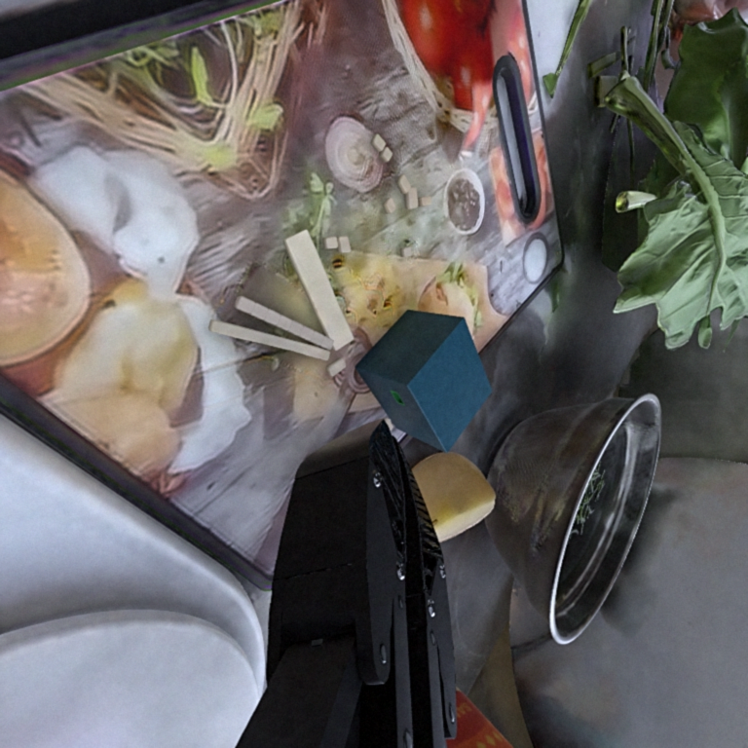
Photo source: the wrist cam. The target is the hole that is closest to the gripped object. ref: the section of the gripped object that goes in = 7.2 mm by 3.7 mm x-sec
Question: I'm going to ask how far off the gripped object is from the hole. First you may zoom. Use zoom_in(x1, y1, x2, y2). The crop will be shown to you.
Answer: zoom_in(350, 370, 450, 470)
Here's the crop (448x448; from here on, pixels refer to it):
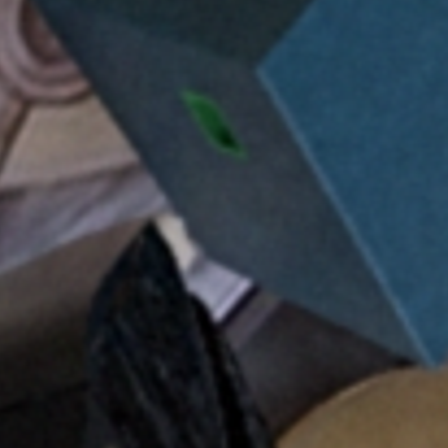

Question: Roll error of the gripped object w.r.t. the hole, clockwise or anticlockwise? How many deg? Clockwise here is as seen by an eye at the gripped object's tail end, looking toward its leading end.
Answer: Unclear from this view: probably between 7° clockwise and 22° anticlockwise. I'd look again from closer, or from another side.

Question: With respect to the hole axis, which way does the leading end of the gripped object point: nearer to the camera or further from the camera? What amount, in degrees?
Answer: 7° further

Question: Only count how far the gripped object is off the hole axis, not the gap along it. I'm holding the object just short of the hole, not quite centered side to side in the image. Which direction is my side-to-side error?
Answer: Rightward.

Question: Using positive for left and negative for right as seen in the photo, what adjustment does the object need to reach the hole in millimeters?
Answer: +3.9 mm

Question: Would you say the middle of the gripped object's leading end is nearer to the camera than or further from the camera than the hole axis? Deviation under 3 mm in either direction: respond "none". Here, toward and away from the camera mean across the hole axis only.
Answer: none

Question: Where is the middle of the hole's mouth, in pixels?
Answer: (214, 124)

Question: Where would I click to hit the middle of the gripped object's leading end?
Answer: (175, 229)

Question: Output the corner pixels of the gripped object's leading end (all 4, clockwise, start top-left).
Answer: (151, 204), (176, 213), (199, 255), (174, 245)

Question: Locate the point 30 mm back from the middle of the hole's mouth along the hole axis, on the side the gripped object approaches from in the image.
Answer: (30, 344)

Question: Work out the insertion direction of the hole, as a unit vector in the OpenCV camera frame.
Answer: [0.63, -0.70, 0.34]

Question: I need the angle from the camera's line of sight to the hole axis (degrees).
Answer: 71

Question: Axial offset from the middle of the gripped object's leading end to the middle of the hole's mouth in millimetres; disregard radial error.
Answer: 10.9 mm

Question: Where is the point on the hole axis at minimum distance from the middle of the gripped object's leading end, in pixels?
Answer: (149, 201)

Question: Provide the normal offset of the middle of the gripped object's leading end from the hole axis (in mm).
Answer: 4.4
